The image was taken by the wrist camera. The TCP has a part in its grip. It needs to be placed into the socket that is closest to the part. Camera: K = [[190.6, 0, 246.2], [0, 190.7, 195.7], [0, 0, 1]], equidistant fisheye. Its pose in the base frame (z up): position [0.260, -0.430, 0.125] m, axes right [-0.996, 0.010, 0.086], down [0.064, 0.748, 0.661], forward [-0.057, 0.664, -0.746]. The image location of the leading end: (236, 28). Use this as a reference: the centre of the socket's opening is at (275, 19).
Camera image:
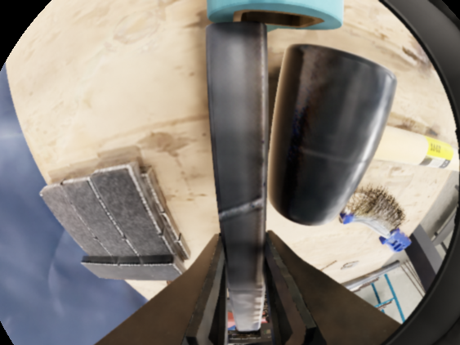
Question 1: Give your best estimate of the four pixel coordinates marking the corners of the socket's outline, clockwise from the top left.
(243, 11), (319, 19), (297, 26), (239, 22)
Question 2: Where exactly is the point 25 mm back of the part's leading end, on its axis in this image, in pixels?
(238, 93)
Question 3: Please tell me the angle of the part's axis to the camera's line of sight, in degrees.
70
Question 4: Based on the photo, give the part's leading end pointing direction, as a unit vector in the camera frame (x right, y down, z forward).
[-0.02, -0.86, -0.50]
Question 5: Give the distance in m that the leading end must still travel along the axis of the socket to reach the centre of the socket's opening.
0.0037 m
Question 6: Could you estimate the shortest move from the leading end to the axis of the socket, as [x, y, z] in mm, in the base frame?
[-12.9, 0.1, 3.3]
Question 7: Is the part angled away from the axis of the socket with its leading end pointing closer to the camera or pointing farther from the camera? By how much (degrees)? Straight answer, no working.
11° farther
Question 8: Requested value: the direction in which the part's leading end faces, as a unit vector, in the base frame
[0.00, -0.98, -0.20]
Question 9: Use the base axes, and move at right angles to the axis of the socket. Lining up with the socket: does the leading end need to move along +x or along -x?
-x
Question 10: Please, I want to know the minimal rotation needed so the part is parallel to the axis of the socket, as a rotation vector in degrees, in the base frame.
[-11, 0, 0]
